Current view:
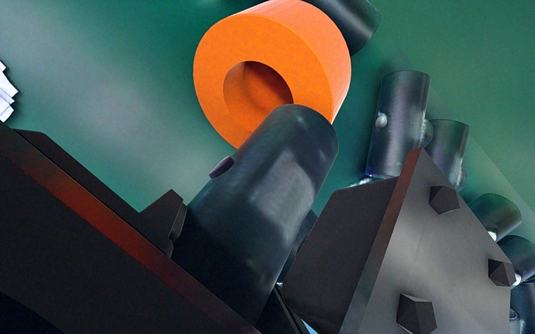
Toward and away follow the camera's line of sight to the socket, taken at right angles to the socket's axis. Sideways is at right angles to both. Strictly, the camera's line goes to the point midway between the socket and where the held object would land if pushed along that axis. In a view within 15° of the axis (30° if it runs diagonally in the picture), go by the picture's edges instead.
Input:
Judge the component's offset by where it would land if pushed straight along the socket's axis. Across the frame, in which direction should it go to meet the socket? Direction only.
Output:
left
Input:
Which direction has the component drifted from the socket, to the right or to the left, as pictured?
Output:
It has drifted to the right.
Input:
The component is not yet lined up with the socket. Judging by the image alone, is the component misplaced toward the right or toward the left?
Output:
Toward the right
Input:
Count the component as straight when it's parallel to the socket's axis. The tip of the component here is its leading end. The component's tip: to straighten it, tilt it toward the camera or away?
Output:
Away, by 5°.
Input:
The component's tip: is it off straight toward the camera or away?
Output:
Toward, by 5°.
